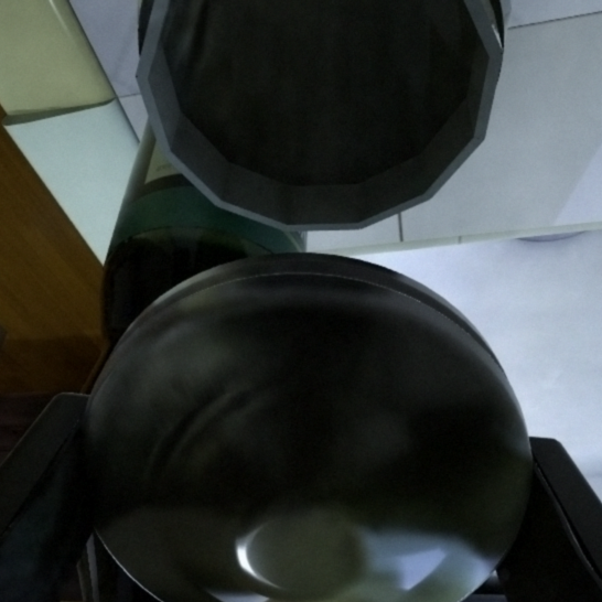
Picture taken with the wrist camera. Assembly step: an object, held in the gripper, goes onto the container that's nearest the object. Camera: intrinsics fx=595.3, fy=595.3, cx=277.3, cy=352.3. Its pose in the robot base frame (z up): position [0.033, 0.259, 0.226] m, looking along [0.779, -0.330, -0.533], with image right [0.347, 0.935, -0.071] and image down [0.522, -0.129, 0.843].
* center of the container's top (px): (315, 107)
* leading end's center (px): (301, 447)
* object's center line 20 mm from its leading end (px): (299, 536)
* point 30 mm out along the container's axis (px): (307, 235)
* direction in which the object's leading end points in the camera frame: [0.05, -0.47, 0.88]
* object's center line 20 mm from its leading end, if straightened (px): (295, 572)
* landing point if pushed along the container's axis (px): (313, 222)
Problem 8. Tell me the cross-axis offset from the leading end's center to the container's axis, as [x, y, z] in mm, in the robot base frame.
[-26.2, 8.6, 0.0]
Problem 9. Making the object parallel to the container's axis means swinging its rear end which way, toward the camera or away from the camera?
away
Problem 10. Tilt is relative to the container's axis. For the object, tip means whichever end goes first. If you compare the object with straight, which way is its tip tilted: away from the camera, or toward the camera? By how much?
Away from the camera, 29.4 degrees
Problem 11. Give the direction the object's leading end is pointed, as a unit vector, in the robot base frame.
[0.46, -0.18, -0.87]
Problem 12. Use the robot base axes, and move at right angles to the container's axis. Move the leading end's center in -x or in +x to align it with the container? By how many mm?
-x, 26.2 mm
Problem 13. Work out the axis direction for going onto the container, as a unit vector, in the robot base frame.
[0.00, 0.00, -1.00]
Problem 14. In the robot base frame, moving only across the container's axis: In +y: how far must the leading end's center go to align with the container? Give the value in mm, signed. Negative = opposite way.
8.6
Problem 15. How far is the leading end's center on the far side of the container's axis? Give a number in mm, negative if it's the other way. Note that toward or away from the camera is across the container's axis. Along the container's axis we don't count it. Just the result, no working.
27.6
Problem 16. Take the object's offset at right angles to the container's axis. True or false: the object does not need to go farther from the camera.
True
